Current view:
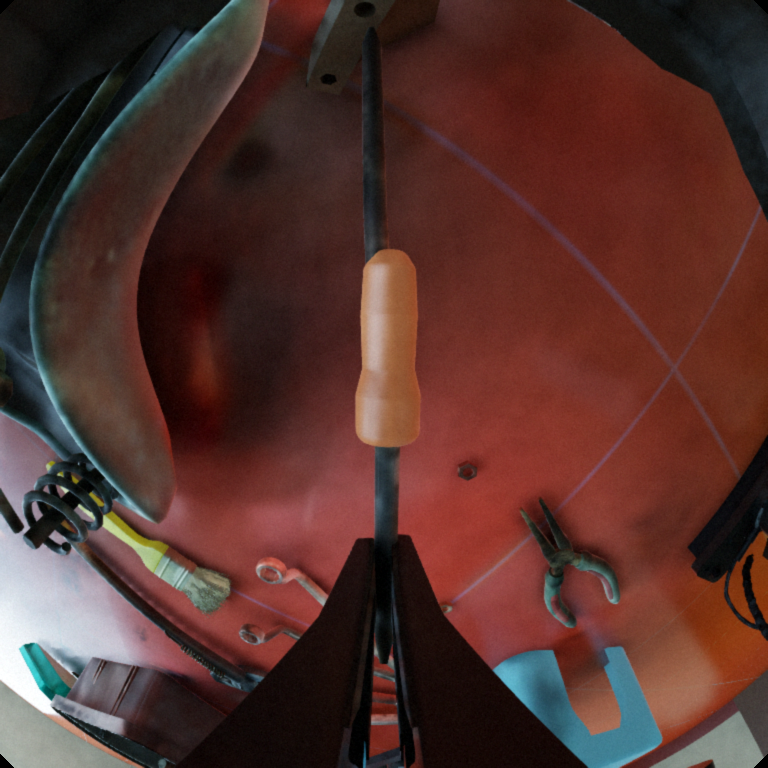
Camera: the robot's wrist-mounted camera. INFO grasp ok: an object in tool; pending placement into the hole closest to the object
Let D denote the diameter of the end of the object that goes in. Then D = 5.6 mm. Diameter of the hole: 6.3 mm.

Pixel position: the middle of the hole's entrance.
[364, 9]

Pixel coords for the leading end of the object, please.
[371, 28]

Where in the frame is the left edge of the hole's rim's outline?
[353, 10]

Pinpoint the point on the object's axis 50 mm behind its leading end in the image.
[371, 157]

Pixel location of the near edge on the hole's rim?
[364, 1]

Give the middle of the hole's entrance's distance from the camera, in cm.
12.7 cm

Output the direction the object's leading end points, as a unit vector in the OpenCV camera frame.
[-0.01, -0.99, -0.11]

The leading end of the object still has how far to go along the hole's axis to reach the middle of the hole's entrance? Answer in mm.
3.2 mm

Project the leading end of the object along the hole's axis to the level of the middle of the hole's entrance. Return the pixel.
[371, 23]

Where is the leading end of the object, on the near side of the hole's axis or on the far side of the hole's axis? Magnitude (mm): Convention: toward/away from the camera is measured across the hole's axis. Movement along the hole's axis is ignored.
far side, 5.7 mm

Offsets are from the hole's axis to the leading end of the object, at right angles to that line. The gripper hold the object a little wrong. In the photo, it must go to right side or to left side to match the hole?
Left side

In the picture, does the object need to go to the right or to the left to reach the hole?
It needs to go to the left.

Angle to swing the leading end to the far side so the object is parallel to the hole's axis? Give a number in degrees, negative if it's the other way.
8
